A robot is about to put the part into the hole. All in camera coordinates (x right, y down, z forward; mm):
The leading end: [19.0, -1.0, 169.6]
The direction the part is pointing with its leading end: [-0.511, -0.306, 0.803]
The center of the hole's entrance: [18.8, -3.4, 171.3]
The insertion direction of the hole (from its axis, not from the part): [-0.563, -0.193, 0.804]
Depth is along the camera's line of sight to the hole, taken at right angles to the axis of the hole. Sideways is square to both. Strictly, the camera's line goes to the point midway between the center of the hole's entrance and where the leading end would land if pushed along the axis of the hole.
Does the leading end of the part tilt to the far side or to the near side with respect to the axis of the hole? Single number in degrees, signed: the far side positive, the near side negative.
1
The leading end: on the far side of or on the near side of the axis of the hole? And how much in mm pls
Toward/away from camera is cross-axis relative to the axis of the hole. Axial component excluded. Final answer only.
0 mm
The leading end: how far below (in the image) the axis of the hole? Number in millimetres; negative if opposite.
2
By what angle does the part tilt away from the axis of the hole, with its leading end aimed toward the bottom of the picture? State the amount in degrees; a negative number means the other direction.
-7
